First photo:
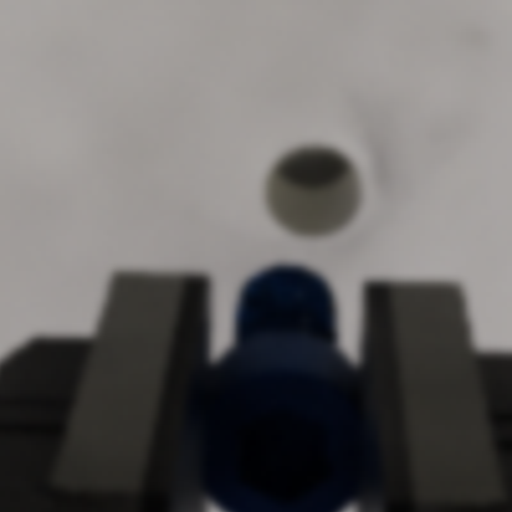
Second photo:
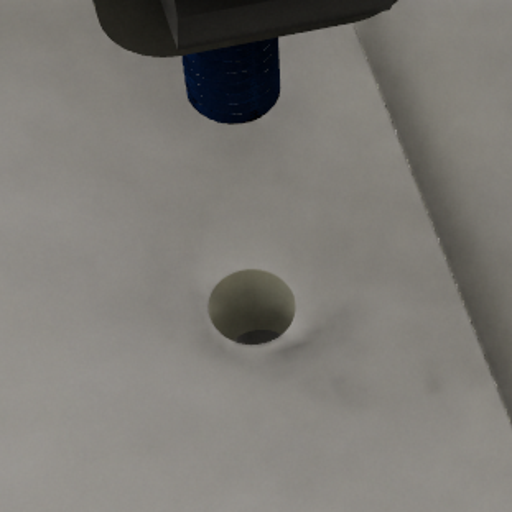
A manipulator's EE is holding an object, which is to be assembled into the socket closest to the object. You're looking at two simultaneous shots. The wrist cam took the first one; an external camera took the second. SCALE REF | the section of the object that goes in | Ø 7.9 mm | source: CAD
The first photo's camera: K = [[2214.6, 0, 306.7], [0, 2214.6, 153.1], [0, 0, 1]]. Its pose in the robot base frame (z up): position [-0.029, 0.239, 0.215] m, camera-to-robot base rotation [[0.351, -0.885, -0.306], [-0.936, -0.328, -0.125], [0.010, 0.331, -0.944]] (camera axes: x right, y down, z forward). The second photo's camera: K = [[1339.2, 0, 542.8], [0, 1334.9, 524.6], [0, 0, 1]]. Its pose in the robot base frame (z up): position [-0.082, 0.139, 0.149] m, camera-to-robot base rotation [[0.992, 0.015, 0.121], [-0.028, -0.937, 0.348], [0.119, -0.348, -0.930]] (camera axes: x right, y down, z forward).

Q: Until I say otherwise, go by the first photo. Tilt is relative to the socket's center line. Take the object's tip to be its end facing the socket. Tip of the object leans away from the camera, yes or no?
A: Yes

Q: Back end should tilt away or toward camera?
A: away

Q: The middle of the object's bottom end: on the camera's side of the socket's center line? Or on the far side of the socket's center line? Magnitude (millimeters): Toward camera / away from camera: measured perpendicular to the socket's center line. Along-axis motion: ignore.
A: 2.0 mm to the camera's side

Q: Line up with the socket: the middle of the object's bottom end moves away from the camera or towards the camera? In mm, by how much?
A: 2.0 mm away

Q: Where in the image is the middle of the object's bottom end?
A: [286, 308]

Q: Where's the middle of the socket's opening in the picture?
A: [313, 192]

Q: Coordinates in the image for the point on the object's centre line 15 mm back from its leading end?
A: [284, 381]

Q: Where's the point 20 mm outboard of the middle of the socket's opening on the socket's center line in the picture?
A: [316, 273]

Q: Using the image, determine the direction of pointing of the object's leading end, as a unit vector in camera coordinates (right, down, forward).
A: [0.00, -0.29, 0.96]

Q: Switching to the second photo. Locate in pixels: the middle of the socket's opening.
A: [252, 306]

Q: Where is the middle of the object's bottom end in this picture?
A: [233, 87]

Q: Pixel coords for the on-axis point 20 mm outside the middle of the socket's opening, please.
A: [234, 198]

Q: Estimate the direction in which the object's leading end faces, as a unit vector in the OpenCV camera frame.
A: [-0.15, 0.37, 0.92]

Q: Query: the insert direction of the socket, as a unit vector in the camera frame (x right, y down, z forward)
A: [-0.12, 0.35, 0.93]

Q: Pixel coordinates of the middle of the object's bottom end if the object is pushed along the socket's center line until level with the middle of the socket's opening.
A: [262, 280]

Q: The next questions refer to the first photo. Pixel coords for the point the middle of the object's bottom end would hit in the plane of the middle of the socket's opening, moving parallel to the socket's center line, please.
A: [285, 172]
